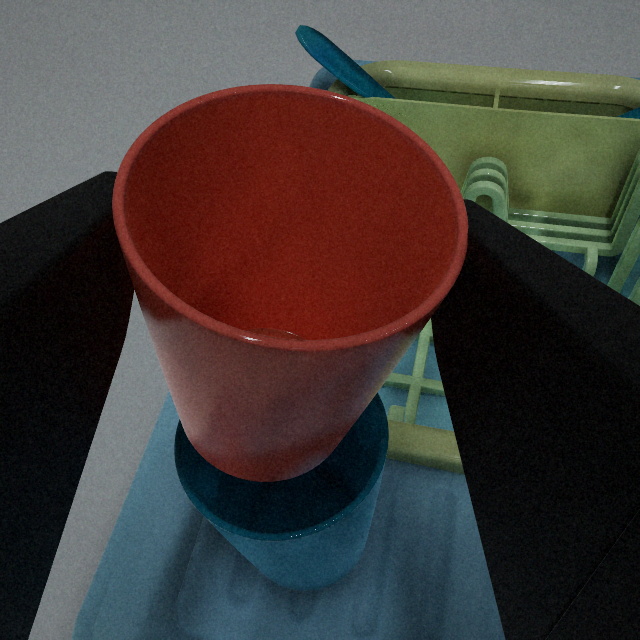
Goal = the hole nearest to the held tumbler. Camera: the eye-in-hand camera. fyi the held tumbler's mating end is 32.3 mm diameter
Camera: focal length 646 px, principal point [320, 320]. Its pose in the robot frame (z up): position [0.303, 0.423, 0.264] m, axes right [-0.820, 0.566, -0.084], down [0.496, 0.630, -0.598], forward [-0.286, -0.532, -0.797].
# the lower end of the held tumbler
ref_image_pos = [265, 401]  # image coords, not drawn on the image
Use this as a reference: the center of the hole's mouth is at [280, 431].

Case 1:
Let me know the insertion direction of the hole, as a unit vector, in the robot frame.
[0.00, 0.00, -1.00]
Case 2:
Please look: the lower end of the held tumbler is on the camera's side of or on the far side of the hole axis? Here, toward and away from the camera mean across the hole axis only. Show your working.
Leading end at [265, 401], hole at [280, 431]
Gap along the axis ≈ 7.5 mm
Pushed straight in, it lands at [271, 421]
Its miss has a component of 13.1 px away from the camera
Scale that way ≈ 4.64 px/mm
Offset = 13.1 / 4.64 = 2.8 mm
So: far side
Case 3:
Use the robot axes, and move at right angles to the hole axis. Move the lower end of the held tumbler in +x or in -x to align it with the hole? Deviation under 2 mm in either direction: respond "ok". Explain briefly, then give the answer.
Move right ≈ 1.1 mm, along [-0.95, 0.30, 0.00]
Move away from the camera ≈ -2.8 mm, along [-0.30, -0.95, 0.00]
x: 1.1 × -0.95 + -2.8 × -0.3 = -0.2 mm
So: ok
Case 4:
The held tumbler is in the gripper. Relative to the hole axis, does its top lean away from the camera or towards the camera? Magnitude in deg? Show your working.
Leading end at [265, 401]
50 mm back along its center line: [294, 214]
If it were straight, that would be at [202, 196]
The difference has a component of 33.8 px towards the camera
At about 5.7 px/mm, that's 33.8 / 5.7 = 5.9 mm
Its top leans asin(5.9 / 50) = 7° that way, so its leading end points away from the camera
So: towards, 7°
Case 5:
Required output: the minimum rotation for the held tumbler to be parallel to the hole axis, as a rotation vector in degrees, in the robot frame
[10, 9, 0]
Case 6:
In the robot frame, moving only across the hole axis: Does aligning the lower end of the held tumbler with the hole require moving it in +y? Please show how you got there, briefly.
Move right ≈ 1.1 mm, along [-0.95, 0.30, 0.00]
Move away from the camera ≈ -2.8 mm, along [-0.30, -0.95, 0.00]
y: 1.1 × 0.3 + -2.8 × -0.95 = 3.0 mm
So: yes
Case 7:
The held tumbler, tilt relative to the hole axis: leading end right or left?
left
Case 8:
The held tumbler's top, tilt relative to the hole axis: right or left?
right
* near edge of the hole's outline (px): [309, 527]
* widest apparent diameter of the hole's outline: 204 px
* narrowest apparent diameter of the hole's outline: 180 px
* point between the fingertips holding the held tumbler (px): [283, 222]
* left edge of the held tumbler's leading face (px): [180, 420]
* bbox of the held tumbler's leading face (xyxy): [179, 330, 348, 483]
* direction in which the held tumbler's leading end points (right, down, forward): [-0.14, 0.55, 0.82]
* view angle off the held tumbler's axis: 26°
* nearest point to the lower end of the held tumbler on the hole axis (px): [274, 412]
